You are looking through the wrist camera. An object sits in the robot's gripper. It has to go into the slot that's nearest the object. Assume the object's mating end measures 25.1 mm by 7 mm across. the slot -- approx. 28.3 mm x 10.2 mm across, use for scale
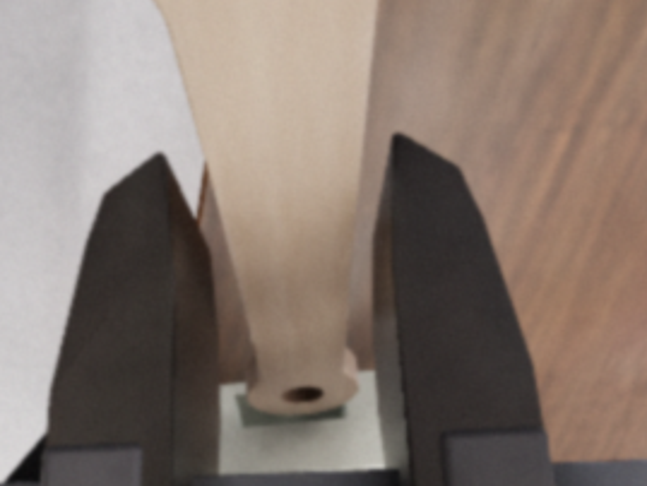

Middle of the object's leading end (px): (303, 401)
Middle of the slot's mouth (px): (290, 406)
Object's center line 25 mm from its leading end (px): (299, 357)
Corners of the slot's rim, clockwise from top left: (234, 395), (343, 384), (348, 417), (235, 428)
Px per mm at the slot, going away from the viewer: 3.3
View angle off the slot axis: 34.0°
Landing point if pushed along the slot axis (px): (304, 411)
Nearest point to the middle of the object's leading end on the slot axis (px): (288, 395)
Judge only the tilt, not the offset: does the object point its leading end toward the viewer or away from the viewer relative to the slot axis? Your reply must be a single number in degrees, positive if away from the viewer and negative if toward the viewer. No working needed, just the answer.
13.4
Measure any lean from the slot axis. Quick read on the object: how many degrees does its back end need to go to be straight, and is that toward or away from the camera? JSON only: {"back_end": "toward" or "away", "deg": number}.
{"back_end": "away", "deg": 13.4}
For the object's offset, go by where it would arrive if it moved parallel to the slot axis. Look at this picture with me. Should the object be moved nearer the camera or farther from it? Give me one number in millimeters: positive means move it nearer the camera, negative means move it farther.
-2 mm
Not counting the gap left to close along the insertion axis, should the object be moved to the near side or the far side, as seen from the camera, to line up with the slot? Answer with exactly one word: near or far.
far
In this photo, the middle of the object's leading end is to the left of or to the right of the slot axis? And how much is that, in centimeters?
Right, 0.3 cm
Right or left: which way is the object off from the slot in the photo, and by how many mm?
Right, 3 mm
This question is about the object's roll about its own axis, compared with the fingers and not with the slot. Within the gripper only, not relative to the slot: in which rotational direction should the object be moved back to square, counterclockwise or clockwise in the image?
Clockwise
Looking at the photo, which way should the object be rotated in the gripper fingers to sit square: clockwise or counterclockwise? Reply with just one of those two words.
clockwise
